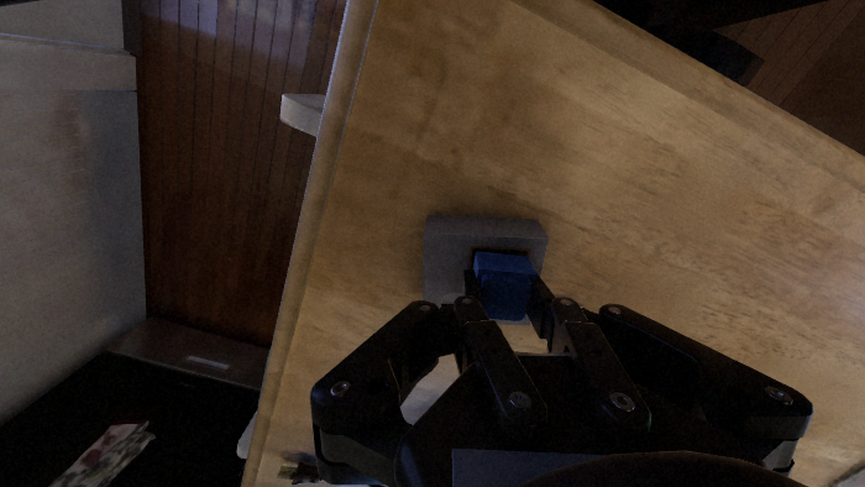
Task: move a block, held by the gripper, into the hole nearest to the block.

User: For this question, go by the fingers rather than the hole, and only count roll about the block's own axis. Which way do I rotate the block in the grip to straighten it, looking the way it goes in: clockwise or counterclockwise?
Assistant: counterclockwise
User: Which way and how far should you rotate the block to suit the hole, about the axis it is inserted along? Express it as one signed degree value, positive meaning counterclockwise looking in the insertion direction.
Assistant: +4°
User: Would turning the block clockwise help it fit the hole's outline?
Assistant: No.
